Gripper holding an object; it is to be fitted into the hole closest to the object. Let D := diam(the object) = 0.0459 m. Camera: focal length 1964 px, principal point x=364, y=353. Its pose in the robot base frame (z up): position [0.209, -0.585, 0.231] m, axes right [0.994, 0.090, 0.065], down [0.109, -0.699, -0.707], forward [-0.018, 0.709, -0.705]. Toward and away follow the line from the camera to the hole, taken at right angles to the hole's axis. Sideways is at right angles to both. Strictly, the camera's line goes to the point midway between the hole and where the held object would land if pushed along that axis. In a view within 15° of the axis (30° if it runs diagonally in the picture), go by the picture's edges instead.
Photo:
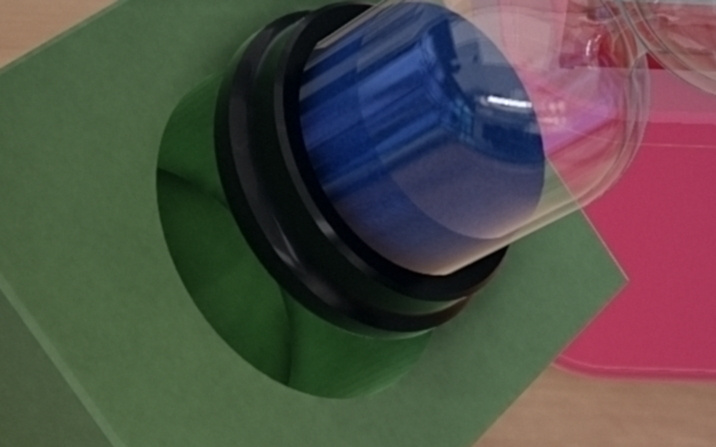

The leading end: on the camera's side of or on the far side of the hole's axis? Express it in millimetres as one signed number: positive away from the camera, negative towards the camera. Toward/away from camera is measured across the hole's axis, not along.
6.4
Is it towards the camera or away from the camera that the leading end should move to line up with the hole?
towards
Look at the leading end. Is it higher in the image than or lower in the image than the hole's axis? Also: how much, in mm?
2.7 mm higher
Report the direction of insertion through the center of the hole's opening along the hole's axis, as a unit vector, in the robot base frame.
[-0.61, 0.22, -0.76]
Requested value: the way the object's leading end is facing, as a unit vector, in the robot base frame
[-0.62, 0.22, -0.75]
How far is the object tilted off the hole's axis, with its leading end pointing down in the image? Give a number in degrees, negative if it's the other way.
-1.0
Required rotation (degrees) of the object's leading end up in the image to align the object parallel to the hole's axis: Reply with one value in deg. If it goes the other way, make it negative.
-1.0
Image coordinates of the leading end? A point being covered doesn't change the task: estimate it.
x=347, y=180
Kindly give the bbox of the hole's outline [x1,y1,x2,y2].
[156, 65, 439, 398]
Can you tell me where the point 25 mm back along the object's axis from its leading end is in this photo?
x=475, y=106
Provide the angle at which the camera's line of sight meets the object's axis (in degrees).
47.9
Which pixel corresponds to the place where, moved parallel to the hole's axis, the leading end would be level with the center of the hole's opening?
x=323, y=194
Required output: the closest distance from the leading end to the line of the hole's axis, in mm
7.0
